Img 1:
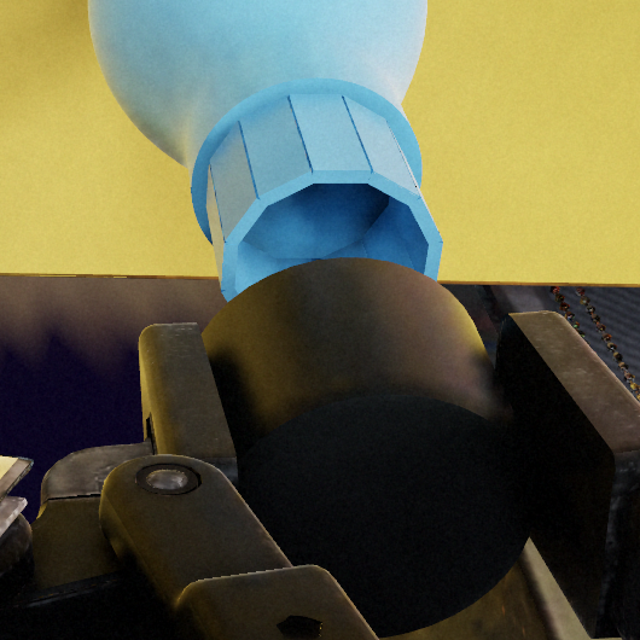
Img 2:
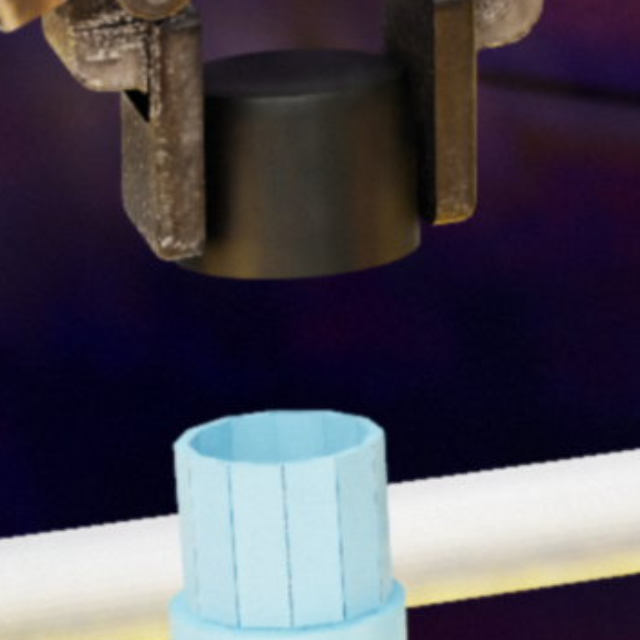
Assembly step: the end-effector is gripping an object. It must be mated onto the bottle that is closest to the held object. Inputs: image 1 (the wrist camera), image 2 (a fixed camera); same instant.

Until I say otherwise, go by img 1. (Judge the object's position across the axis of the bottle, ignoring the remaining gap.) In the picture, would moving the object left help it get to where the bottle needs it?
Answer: No

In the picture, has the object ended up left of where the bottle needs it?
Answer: Yes

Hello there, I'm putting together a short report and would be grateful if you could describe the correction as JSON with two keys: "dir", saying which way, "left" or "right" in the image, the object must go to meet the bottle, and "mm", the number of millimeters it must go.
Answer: {"dir": "right", "mm": 4}

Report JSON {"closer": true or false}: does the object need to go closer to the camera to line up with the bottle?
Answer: {"closer": false}

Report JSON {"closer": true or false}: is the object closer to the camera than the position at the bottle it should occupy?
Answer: {"closer": true}

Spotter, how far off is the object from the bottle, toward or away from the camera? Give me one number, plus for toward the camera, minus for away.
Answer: +2 mm
